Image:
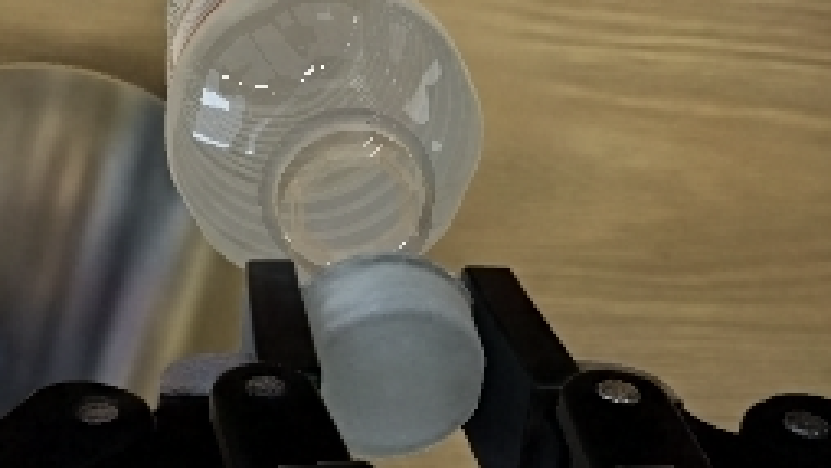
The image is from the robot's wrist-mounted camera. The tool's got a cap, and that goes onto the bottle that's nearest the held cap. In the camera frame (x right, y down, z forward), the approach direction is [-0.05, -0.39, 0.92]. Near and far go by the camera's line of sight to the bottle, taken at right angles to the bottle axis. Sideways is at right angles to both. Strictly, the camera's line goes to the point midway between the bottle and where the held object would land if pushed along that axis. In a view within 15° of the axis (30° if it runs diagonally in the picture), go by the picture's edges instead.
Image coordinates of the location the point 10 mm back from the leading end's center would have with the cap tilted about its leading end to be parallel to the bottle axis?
(389, 368)
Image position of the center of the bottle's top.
(357, 217)
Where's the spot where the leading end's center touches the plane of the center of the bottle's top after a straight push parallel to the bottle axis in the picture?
(349, 259)
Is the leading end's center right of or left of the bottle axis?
Left
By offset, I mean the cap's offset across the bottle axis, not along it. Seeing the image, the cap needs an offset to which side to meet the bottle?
The right
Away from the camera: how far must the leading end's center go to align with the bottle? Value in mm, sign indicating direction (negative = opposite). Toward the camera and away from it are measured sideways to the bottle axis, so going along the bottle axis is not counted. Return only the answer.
-6.5
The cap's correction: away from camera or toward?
Toward the camera.
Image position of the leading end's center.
(377, 336)
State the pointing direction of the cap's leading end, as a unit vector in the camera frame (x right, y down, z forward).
[-0.04, -0.53, 0.85]
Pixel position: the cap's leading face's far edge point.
(406, 407)
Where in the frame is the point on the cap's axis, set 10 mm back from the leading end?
(388, 378)
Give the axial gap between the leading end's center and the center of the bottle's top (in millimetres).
28.4 mm
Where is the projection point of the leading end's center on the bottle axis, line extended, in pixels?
(386, 288)
